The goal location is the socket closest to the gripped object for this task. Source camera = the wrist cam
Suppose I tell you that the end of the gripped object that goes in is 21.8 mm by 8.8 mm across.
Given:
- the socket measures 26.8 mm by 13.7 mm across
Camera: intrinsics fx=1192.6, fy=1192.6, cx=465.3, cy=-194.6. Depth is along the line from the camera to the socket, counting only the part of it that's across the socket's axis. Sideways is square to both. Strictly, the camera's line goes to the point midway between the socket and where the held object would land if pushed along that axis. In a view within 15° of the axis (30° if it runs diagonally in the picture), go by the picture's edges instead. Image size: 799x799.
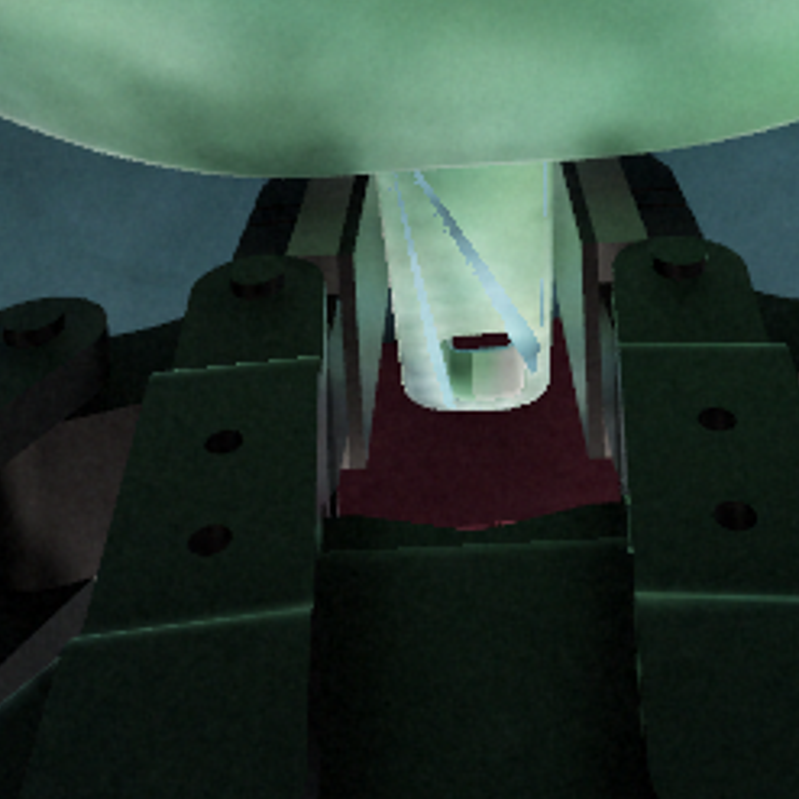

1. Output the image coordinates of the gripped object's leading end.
[479, 384]
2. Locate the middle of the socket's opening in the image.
[449, 573]
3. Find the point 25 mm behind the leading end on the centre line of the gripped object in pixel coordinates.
[475, 310]
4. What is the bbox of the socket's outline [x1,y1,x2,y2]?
[369, 519, 530, 629]
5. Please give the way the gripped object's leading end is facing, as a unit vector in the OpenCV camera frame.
[0.03, 0.74, 0.67]
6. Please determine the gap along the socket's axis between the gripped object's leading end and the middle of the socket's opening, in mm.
35.5 mm
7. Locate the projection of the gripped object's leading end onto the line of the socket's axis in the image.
[394, 473]
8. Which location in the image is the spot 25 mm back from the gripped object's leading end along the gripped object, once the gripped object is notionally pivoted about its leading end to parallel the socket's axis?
[441, 295]
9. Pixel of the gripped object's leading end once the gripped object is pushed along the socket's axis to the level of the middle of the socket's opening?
[523, 489]
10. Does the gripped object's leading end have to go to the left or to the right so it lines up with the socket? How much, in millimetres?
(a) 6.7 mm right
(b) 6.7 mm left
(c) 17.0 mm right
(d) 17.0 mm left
d
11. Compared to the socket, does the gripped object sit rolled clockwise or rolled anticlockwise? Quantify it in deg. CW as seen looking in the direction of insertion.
anticlockwise, 1 degree
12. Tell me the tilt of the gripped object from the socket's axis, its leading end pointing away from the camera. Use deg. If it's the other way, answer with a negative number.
11
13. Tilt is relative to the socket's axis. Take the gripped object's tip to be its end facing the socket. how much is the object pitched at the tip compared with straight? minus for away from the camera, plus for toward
-11°
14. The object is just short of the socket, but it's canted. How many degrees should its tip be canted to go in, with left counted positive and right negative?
-7°
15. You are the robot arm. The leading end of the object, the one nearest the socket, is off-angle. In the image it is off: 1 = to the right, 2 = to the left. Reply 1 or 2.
2
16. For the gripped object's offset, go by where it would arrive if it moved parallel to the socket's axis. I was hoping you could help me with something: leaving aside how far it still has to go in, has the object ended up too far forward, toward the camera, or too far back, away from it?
back
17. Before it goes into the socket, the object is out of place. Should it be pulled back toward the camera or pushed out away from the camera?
Pulled back
